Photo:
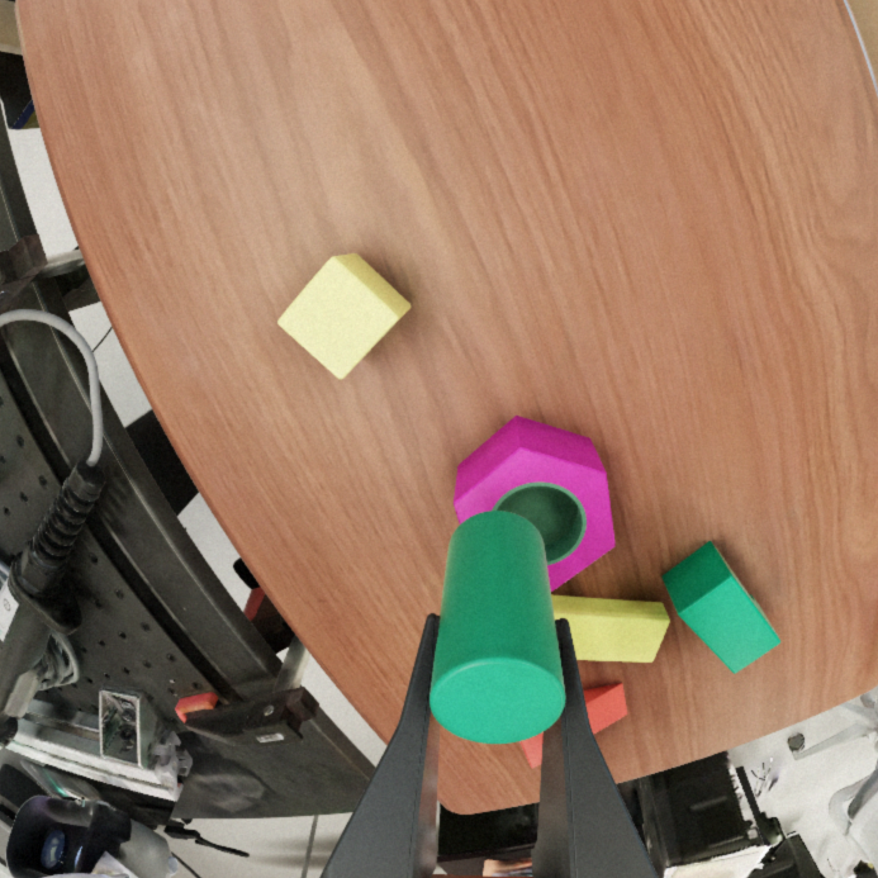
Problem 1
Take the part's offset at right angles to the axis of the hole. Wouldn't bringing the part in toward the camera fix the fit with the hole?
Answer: No
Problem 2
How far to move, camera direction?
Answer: 6.8 mm away from the camera.
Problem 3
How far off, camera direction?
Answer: 6.8 mm too close to the camera.
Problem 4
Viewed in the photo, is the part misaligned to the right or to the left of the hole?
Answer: Left
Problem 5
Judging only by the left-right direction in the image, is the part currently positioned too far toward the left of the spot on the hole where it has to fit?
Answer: Yes
